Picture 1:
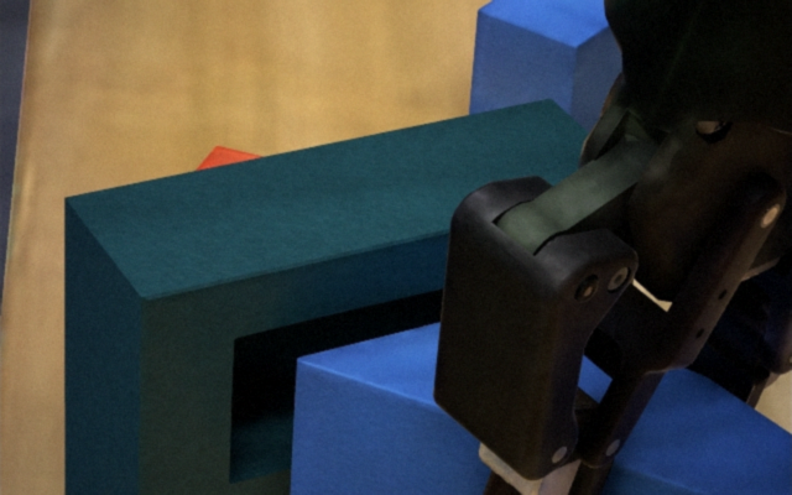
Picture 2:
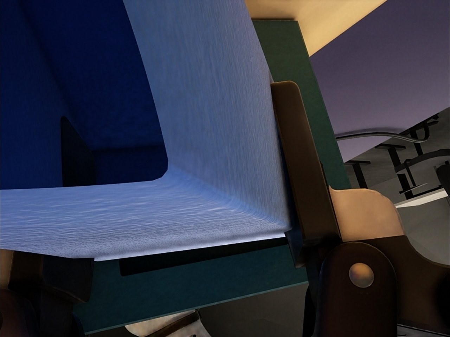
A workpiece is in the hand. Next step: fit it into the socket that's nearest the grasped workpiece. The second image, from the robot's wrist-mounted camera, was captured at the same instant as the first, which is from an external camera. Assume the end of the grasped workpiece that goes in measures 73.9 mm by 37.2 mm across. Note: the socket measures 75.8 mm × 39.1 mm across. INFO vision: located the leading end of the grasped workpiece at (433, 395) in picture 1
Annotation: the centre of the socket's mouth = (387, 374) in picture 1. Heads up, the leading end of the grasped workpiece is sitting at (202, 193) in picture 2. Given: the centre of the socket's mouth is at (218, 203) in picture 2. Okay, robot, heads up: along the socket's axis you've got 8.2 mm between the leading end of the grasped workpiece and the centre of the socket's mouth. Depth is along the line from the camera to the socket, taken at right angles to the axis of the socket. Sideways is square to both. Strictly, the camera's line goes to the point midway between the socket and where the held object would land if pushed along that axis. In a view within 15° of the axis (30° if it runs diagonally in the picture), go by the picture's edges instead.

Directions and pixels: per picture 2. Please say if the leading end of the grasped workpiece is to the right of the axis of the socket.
No

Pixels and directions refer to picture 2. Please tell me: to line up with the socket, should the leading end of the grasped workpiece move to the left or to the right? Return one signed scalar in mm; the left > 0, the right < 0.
-7.9

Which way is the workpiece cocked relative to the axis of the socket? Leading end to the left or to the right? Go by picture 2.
Right

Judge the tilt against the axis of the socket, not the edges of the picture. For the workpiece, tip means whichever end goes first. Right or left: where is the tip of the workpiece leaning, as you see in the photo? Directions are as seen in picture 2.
right

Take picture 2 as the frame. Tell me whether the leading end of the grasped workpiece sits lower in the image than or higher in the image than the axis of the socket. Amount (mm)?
0.7 mm higher

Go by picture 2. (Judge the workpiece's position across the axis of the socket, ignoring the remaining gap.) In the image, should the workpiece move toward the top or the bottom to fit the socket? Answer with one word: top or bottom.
bottom

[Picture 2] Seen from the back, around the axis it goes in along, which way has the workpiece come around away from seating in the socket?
Clockwise

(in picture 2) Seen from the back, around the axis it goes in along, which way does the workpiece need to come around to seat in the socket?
Counterclockwise

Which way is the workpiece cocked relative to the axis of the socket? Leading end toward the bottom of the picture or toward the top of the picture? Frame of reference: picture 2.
Up
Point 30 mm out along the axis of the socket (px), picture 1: (451, 448)
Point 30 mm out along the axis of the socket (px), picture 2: (243, 177)
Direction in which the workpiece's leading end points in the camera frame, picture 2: [-0.20, 0.24, 0.95]
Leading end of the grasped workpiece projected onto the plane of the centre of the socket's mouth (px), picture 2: (197, 200)
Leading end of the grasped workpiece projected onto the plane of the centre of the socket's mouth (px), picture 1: (416, 375)
